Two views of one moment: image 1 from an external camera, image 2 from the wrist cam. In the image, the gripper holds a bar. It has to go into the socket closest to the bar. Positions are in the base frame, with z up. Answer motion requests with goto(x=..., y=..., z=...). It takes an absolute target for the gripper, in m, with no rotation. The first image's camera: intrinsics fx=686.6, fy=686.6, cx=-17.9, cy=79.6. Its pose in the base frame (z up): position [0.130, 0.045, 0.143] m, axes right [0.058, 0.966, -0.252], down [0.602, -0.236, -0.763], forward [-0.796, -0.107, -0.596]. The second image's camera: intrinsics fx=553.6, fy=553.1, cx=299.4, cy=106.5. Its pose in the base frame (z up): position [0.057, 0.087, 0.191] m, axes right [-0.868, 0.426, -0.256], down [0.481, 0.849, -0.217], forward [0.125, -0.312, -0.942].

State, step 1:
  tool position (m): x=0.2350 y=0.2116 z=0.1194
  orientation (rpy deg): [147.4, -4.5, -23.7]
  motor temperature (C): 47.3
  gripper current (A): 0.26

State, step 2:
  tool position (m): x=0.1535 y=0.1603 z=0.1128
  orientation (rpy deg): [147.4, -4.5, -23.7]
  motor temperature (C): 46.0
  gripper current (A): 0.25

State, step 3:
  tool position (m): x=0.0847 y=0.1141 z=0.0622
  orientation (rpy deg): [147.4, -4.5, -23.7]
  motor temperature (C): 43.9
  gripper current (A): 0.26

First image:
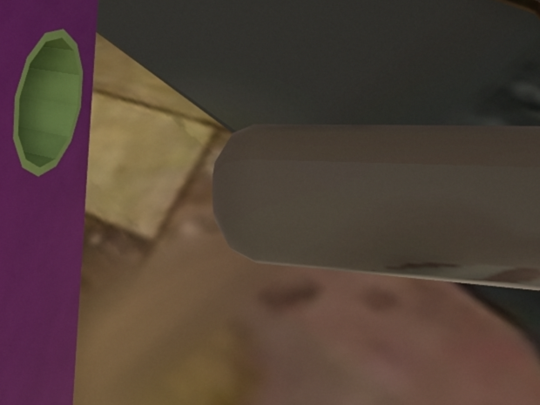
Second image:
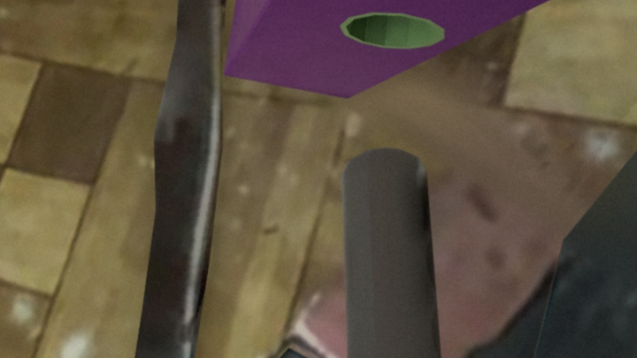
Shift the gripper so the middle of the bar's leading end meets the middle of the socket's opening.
goto(x=0.0702, y=0.0938, z=0.0737)
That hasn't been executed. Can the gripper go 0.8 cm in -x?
goto(x=0.0767, y=0.1141, z=0.0622)
